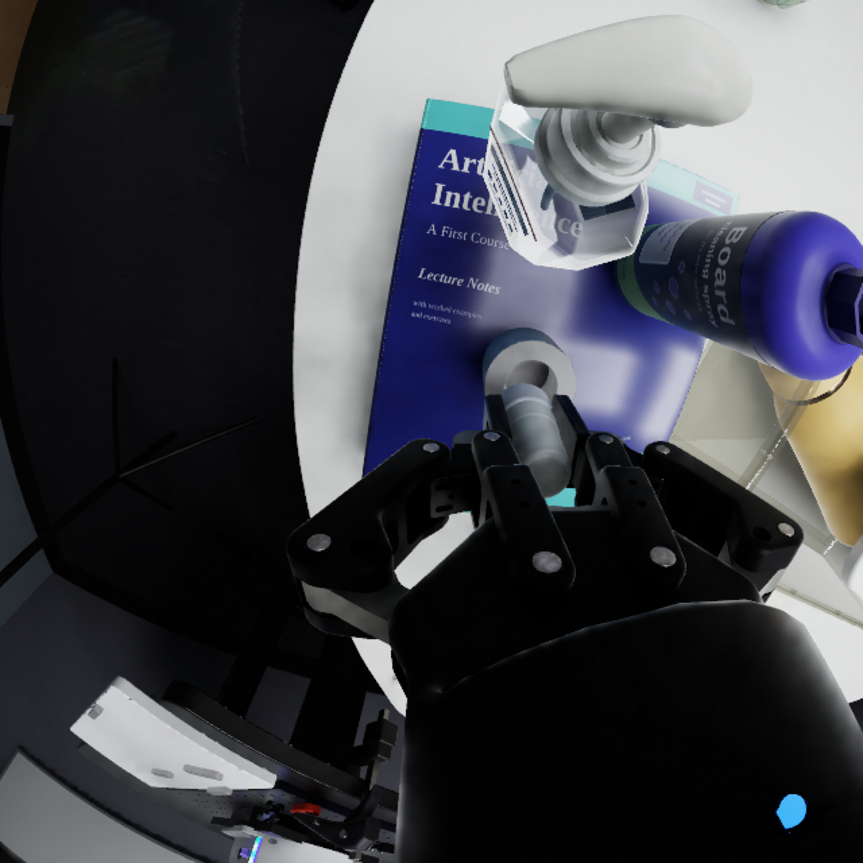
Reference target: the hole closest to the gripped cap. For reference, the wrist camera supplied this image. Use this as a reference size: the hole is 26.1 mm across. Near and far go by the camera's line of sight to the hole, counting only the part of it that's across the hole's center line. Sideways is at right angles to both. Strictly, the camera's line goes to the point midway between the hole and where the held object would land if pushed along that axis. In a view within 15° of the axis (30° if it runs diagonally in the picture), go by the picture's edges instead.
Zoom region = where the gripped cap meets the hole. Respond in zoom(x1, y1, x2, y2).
zoom(460, 320, 630, 490)
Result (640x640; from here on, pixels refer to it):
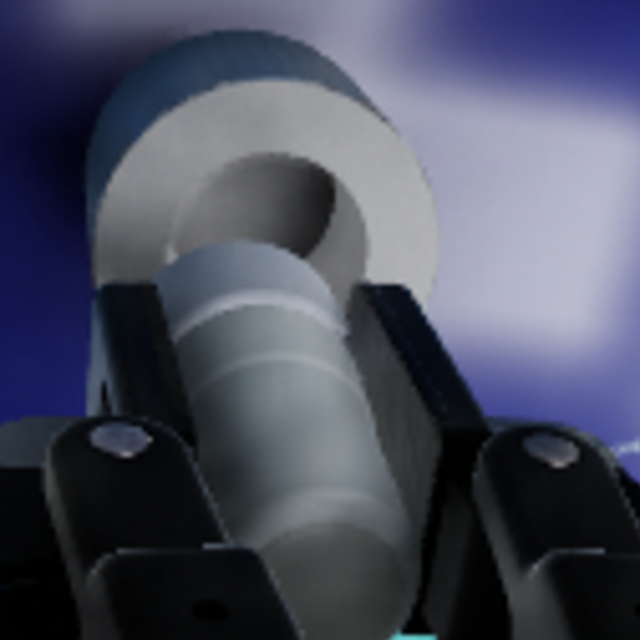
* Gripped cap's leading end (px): (232, 342)
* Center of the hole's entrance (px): (268, 252)
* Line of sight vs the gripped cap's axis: 27°
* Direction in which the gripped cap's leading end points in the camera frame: [0.04, -0.46, 0.88]
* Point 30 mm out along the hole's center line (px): (302, 336)
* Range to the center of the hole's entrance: 20.5 cm
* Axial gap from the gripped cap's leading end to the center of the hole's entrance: 24.5 mm
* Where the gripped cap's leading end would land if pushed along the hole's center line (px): (212, 273)
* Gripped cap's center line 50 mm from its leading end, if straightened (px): (291, 554)
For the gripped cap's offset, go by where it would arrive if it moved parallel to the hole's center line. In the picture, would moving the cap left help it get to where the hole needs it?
No
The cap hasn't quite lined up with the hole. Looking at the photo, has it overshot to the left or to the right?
It has overshot to the left.
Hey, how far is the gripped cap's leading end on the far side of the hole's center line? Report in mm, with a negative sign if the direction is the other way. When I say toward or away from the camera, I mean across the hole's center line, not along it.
+0.1
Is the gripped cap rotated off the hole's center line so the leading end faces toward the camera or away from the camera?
Toward
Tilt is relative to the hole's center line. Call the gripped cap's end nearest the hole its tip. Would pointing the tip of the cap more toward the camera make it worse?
Yes
